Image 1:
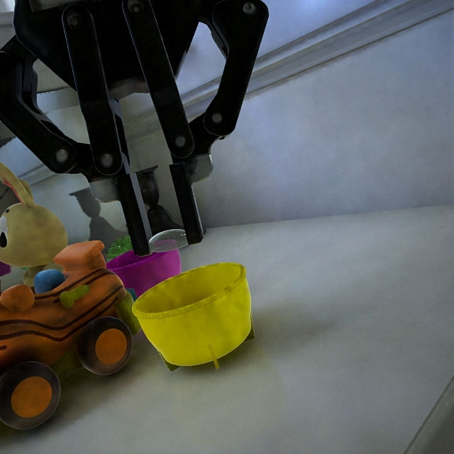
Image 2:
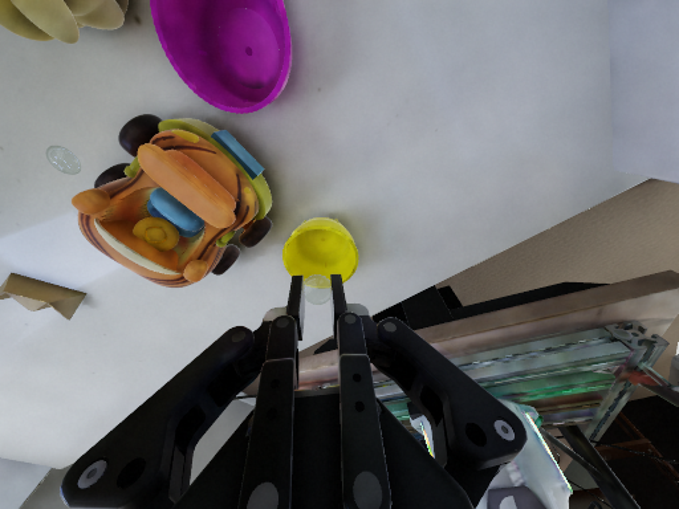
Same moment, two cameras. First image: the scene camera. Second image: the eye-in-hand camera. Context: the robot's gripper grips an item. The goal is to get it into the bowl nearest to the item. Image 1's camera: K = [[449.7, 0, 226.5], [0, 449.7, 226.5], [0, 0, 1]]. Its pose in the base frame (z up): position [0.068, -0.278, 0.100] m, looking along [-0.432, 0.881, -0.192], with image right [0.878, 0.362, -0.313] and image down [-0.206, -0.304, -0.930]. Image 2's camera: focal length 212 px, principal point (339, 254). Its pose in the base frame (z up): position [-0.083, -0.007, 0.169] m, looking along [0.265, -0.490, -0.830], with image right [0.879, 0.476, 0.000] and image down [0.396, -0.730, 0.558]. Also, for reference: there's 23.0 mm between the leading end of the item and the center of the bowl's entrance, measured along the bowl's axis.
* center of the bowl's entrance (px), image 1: (188, 286)
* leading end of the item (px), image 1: (171, 246)
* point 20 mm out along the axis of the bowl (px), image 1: (174, 248)
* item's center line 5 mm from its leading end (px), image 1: (168, 236)
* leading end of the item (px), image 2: (317, 288)
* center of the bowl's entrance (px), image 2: (320, 260)
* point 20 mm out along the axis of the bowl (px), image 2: (318, 277)
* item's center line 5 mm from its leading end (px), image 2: (317, 291)
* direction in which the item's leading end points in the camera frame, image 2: [-0.09, -0.16, 0.98]
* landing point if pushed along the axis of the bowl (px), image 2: (320, 268)
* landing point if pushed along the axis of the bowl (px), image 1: (187, 291)
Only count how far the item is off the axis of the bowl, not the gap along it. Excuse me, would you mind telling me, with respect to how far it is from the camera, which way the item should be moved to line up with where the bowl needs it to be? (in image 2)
Nearer the camera
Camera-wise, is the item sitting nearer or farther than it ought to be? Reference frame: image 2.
farther
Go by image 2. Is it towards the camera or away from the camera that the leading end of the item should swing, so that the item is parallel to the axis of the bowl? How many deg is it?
towards, 25°
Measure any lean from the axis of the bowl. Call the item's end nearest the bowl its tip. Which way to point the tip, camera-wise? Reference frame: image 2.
Toward the camera.
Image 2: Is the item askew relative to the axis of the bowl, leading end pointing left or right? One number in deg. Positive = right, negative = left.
-2
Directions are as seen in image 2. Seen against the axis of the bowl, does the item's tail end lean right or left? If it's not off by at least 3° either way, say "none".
none
